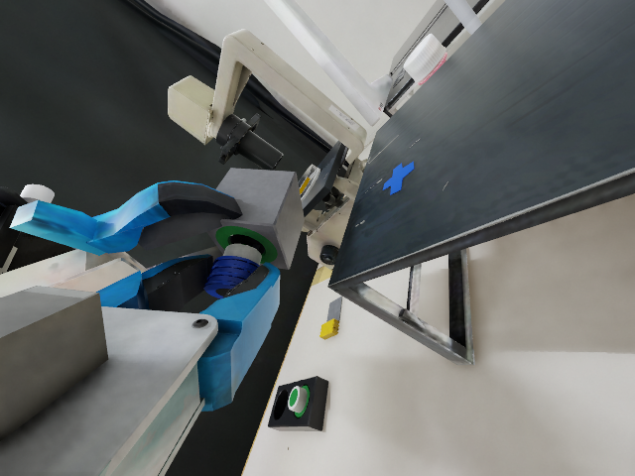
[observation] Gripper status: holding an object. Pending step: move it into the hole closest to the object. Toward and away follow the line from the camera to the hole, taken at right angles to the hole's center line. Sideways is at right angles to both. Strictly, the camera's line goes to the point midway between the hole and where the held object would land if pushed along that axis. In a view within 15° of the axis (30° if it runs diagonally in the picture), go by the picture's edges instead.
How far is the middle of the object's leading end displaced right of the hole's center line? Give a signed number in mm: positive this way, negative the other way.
0.1
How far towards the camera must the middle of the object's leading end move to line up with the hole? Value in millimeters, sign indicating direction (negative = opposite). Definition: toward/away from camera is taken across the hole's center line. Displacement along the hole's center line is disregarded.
-0.1
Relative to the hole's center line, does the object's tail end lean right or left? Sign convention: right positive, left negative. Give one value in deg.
6
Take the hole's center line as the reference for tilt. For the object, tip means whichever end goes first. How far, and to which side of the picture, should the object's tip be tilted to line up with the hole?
6° to the right
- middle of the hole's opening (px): (246,246)
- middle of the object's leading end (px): (244,252)
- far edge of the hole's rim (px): (243,254)
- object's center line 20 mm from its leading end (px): (237,272)
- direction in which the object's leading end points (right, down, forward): [0.08, -0.82, 0.57]
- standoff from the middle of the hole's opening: 7.1 mm
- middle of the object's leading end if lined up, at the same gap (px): (244,252)
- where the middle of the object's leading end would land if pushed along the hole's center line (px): (247,246)
